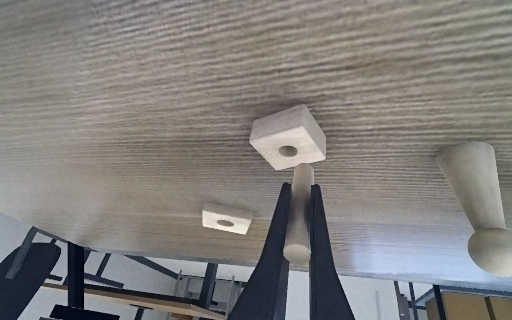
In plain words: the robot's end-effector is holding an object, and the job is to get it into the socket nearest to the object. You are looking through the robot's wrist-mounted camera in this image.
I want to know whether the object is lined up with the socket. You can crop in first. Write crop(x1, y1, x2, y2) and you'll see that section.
crop(250, 110, 380, 240)
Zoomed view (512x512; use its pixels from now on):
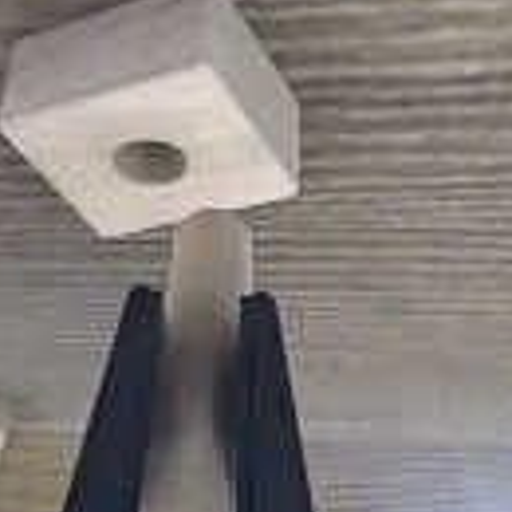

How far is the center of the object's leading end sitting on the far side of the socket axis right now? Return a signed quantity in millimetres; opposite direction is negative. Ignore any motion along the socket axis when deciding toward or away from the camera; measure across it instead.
-5.2

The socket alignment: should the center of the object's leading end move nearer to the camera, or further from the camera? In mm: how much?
5.2 mm further

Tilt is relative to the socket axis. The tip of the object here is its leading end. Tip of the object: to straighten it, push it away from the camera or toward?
Toward

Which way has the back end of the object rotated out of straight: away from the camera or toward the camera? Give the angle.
Toward the camera, 25°

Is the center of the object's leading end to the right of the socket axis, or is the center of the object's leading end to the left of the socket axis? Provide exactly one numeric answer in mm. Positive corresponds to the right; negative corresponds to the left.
8.5

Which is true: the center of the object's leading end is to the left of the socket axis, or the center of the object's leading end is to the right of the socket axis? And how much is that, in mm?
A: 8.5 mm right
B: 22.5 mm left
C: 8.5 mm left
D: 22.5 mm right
A

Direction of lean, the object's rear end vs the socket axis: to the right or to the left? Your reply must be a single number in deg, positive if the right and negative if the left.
-1
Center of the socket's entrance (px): x=149, y=165
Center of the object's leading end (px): x=213, y=237
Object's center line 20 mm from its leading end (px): x=205, y=343
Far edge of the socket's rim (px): x=148, y=187
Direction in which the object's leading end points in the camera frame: [0.19, -0.51, 0.84]
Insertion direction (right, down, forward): [0.15, -0.82, 0.55]
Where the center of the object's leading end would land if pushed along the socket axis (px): x=218, y=145
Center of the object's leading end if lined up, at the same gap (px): x=140, y=254
